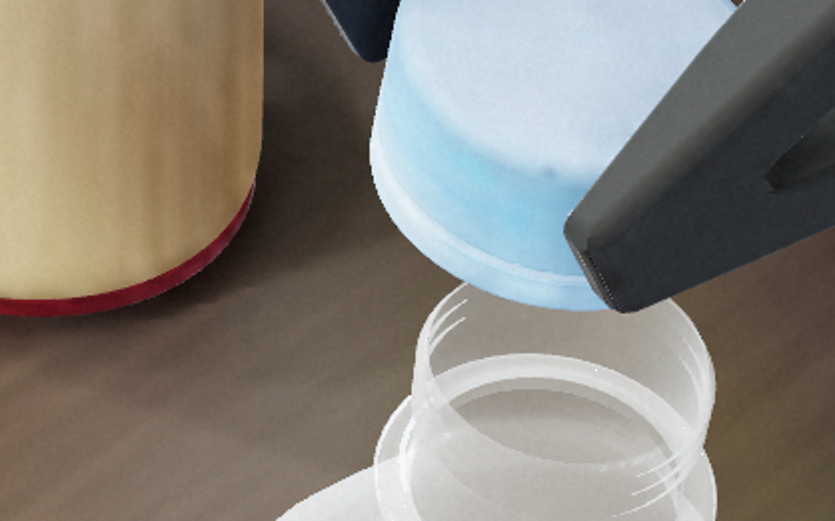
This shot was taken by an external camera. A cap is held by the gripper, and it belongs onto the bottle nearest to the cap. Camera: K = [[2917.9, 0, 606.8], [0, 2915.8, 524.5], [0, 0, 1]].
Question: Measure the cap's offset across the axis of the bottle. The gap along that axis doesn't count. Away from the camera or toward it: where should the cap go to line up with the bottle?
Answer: Toward it

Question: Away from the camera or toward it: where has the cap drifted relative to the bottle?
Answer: Away from it

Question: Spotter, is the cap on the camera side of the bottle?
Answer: No

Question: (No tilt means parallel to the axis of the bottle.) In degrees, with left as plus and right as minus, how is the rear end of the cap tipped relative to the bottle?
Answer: -3°

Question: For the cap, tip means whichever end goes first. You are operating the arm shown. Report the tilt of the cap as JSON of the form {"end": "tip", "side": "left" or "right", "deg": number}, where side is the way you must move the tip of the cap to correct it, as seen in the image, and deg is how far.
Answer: {"end": "tip", "side": "right", "deg": 3}

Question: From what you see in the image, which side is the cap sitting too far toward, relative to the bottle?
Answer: The left

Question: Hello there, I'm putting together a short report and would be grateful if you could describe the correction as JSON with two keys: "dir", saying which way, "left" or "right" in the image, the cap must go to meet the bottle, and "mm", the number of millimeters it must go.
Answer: {"dir": "right", "mm": 4.6}

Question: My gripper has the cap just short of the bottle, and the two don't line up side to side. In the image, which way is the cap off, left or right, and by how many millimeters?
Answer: Left, 4.6 mm

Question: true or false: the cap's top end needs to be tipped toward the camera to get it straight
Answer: false

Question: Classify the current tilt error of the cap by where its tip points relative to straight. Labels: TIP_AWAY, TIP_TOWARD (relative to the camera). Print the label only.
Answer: TIP_AWAY
